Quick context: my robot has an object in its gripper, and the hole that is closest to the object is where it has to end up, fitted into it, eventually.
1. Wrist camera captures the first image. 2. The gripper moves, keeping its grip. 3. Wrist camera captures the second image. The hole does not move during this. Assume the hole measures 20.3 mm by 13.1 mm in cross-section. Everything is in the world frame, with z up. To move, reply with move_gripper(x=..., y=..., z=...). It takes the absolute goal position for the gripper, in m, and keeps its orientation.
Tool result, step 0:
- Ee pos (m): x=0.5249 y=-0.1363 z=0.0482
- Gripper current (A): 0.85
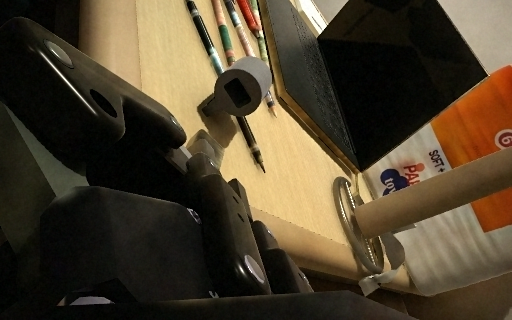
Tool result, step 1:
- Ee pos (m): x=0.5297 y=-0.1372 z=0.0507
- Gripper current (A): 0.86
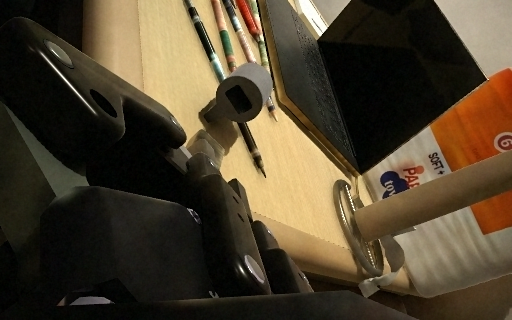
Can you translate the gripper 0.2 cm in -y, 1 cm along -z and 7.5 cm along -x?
move_gripper(x=0.4547, y=-0.1392, z=0.0407)
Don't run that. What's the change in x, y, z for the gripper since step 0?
x=0.0048 y=-0.0009 z=0.0025
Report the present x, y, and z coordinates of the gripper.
x=0.5297 y=-0.1372 z=0.0507
